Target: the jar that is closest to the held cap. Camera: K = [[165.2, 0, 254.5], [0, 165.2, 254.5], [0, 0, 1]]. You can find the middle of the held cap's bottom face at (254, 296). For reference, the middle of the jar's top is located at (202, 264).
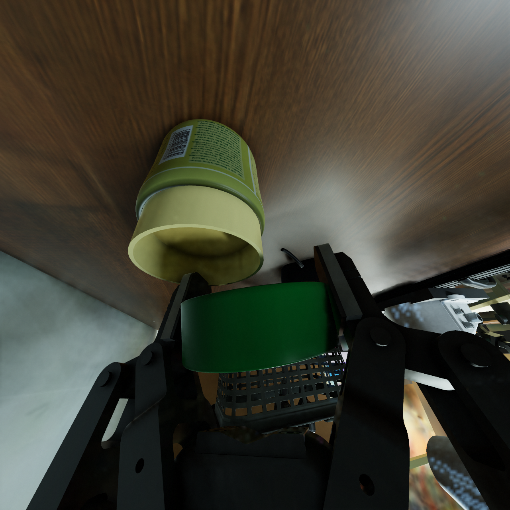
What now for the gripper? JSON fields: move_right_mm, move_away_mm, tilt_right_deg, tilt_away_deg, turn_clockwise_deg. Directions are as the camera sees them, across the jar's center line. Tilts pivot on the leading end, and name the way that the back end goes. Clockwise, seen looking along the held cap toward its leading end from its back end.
{"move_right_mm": -26.1, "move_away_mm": -5.4, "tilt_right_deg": -5, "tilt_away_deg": -10, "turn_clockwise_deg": 0}
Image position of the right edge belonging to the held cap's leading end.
(316, 289)
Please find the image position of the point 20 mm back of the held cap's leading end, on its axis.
(260, 340)
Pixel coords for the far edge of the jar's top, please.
(208, 286)
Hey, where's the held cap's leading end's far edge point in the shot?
(246, 302)
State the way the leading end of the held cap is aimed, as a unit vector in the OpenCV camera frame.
[-0.13, -0.93, 0.33]
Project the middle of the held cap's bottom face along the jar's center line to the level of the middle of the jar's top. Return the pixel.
(252, 269)
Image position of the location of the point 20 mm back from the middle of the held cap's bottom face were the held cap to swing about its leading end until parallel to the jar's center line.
(258, 341)
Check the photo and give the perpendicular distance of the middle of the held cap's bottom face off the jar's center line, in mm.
26.6 mm
